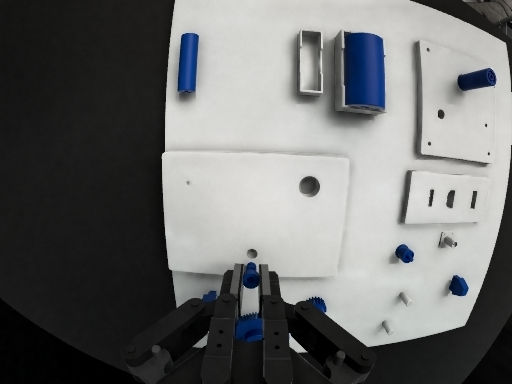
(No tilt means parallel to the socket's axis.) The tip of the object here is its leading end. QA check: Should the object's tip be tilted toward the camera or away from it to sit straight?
The tip should be tilted 5.3° toward the camera.
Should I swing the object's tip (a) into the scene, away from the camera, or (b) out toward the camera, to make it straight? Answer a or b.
b
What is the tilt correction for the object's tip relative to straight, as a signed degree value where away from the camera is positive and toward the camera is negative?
-5.3°
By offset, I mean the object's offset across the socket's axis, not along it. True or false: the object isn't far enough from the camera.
False
